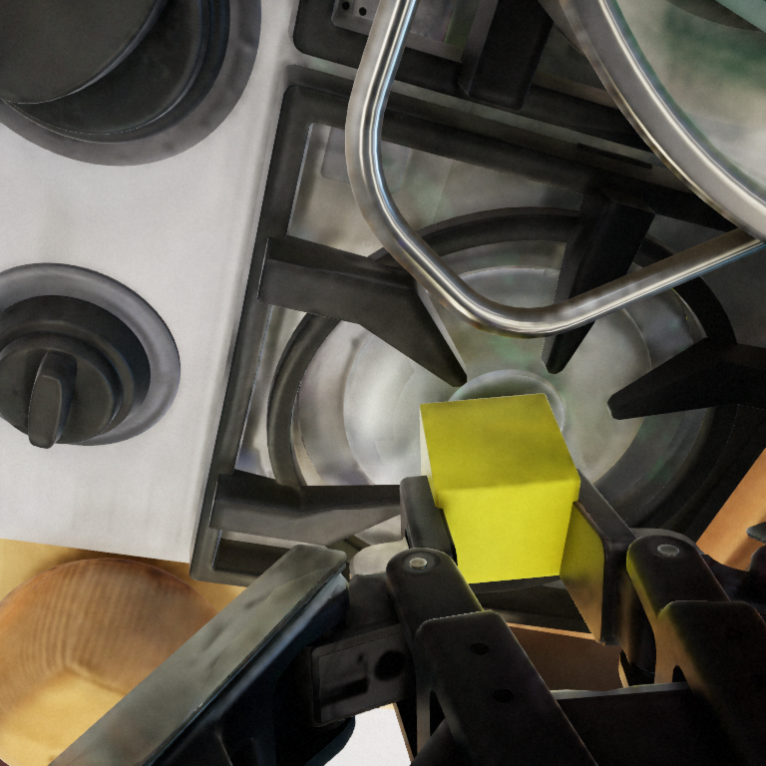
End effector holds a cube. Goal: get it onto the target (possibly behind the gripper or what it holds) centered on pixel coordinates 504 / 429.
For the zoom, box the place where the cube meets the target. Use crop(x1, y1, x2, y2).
crop(350, 300, 640, 590)
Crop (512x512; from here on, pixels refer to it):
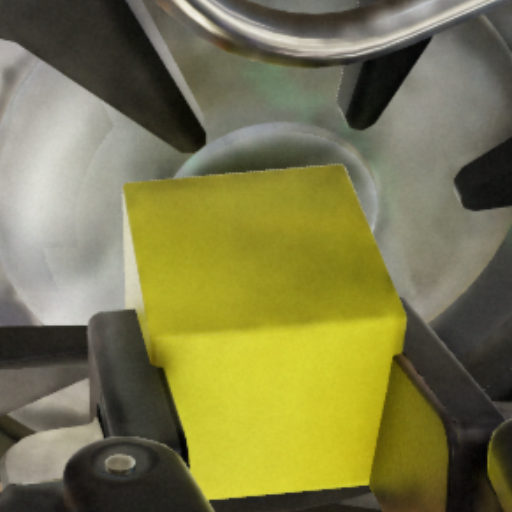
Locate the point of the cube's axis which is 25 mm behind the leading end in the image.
[267, 391]
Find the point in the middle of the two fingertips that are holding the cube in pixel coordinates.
[248, 362]
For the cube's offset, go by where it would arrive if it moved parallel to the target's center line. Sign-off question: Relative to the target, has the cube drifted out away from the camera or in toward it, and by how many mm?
In toward the camera, 2 mm
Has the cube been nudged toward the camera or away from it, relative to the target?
Toward it
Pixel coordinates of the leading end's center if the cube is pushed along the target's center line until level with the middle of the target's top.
[223, 230]
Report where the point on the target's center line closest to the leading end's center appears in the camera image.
[281, 253]
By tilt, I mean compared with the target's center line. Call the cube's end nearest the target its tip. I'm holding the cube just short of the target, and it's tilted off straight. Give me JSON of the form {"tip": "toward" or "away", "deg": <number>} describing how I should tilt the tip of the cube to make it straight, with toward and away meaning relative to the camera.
{"tip": "away", "deg": 2}
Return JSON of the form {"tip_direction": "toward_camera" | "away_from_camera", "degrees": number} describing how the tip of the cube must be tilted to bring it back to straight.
{"tip_direction": "away_from_camera", "degrees": 2}
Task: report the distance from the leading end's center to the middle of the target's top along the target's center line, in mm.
5 mm
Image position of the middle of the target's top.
[273, 228]
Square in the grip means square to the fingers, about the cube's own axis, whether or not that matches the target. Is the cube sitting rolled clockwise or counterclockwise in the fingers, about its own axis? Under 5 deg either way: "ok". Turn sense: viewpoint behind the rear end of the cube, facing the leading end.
ok
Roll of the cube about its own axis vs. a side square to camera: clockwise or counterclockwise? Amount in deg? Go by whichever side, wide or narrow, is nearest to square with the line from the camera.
Clockwise, 13 deg
